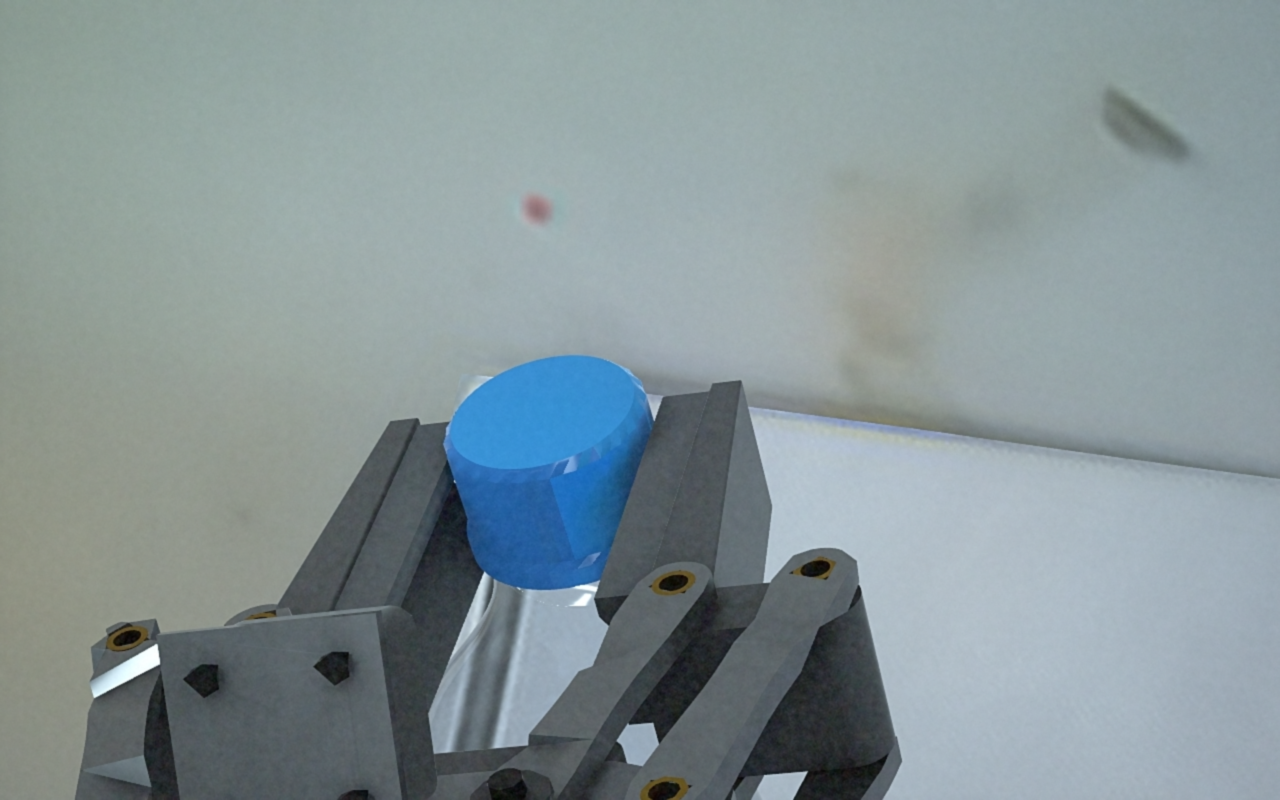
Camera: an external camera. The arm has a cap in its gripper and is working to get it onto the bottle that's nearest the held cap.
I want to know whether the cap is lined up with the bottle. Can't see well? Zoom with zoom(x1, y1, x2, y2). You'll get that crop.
zoom(390, 380, 720, 710)
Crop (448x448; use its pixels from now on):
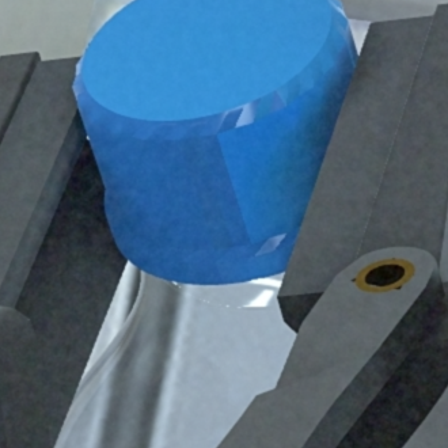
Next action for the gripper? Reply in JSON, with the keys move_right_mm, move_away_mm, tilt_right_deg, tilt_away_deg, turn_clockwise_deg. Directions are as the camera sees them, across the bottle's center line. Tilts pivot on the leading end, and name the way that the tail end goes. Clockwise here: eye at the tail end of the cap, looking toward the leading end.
{"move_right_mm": 0.4, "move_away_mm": 0.5, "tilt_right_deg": 15, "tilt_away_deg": -1, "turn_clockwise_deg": 0}
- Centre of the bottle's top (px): (256, 232)
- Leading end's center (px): (253, 191)
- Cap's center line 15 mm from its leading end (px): (219, 85)
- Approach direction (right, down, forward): [-0.02, 0.81, 0.59]
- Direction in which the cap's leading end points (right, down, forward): [0.24, 0.80, 0.55]
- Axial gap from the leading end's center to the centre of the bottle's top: 6 mm
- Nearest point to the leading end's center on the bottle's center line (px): (256, 189)
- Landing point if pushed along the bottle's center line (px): (252, 235)
